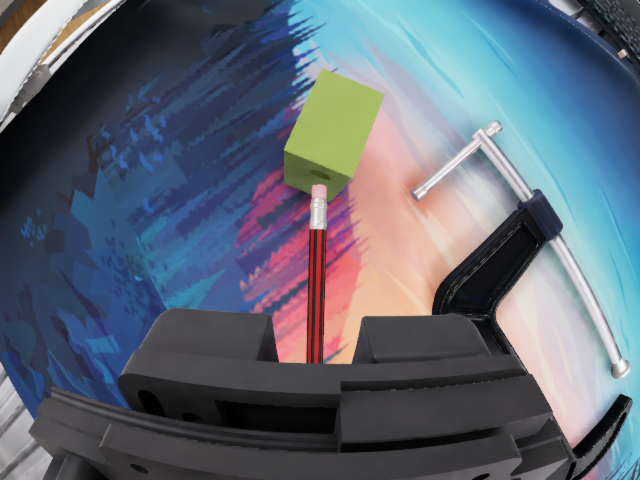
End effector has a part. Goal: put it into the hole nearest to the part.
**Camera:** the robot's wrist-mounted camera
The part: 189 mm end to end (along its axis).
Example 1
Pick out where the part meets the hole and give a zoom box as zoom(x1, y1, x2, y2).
zoom(280, 150, 380, 250)
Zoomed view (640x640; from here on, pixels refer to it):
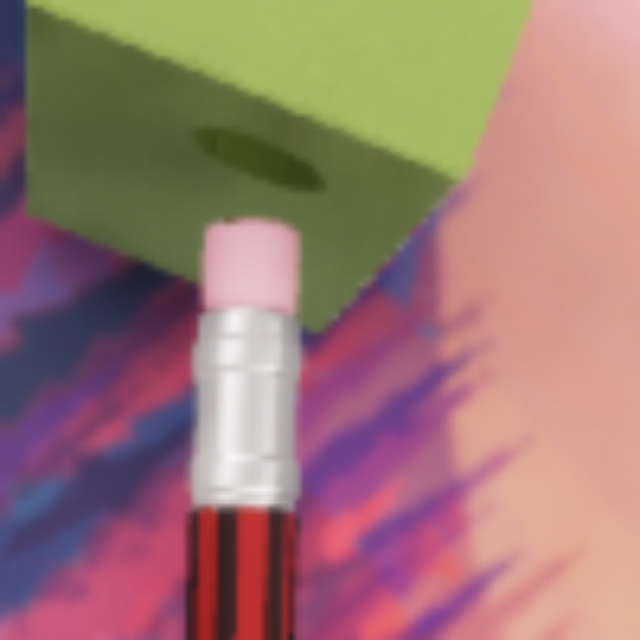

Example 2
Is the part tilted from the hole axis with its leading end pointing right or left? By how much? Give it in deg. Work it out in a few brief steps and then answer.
Leading end at (251, 227)
30 mm back along its center line: (240, 618)
If it were straight, that would be at (105, 590)
The difference has a component of 136.1 px right
At about 13.29 px/mm, that's 136.1 / 13.29 = 10.2 mm
Its back end leans asin(10.2 / 30) = 20° that way, so its leading end points left
=> 20° left

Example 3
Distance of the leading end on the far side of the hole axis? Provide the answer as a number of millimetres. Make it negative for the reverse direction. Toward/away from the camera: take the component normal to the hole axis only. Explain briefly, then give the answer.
Leading end at (251, 227), hole at (258, 159)
Gap along the axis ≈ 6.9 mm
Pushed straight in, it lands at (284, 148)
Its miss has a component of 20.0 px to the near side
Scale that way ≈ 3.29 px/mm
Offset = 20.0 / 3.29 = 6.1 mm
=> -6.1

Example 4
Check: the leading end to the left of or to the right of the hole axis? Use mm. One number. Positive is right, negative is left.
+1.6
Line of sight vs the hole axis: 75°
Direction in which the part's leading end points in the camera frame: [0.03, -1.00, 0.07]
